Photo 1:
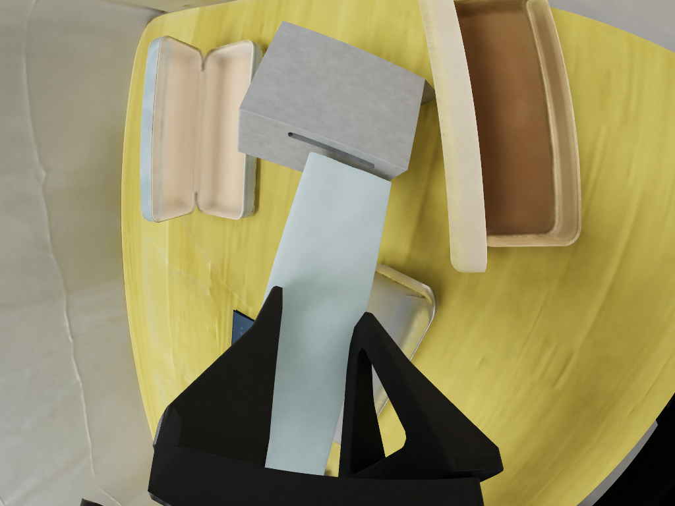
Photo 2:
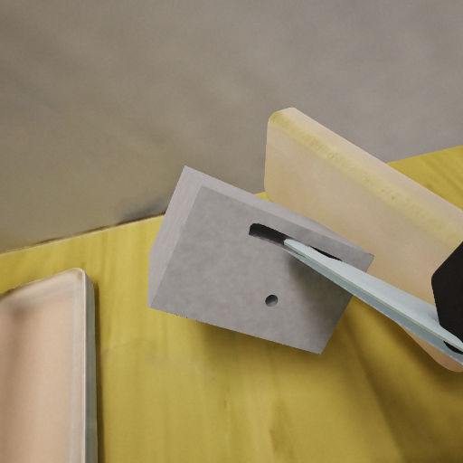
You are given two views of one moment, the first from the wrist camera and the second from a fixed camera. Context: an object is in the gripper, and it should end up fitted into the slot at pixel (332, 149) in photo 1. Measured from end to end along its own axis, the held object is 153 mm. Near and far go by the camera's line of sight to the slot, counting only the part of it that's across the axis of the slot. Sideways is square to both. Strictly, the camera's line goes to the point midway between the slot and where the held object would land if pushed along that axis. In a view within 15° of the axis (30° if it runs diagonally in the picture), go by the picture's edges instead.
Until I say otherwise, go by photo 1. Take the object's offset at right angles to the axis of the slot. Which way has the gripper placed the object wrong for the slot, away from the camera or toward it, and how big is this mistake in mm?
Away from the camera, 2.1 mm.
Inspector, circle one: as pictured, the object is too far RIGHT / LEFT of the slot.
Right
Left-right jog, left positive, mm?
11.1 mm
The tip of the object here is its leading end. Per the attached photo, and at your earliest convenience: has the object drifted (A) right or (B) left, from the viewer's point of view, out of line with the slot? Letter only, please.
A
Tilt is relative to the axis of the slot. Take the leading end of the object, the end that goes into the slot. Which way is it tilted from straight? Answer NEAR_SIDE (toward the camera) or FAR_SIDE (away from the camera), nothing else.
FAR_SIDE
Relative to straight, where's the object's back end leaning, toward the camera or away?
It's leaning toward the camera.
